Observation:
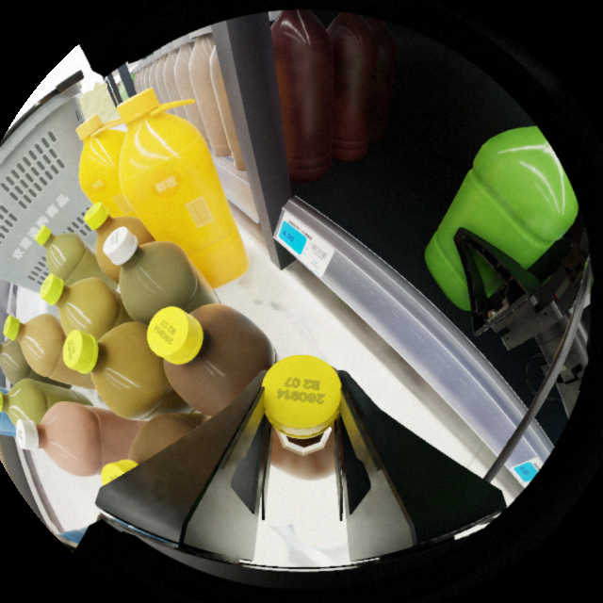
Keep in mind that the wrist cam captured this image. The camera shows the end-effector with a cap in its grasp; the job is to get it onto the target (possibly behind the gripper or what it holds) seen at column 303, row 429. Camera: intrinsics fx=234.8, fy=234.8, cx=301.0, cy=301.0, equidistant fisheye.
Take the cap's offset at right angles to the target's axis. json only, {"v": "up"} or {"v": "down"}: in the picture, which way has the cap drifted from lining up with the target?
{"v": "up"}
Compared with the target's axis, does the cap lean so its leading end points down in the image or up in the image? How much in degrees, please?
down, 16°
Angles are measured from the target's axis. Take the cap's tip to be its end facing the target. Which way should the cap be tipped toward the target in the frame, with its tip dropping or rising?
rising
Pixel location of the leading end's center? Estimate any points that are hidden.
[301, 402]
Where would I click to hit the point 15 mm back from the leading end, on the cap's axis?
[301, 390]
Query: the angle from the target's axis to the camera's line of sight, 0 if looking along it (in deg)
7°
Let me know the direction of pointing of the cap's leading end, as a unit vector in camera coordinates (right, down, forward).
[0.01, 0.66, 0.75]
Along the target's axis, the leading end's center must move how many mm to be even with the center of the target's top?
Unclear from nearly end-on: roughly 5 to 17 mm. A look from the side would help.
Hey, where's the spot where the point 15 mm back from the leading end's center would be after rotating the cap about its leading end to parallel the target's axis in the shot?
[299, 401]
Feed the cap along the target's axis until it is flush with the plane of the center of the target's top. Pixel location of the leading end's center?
[302, 402]
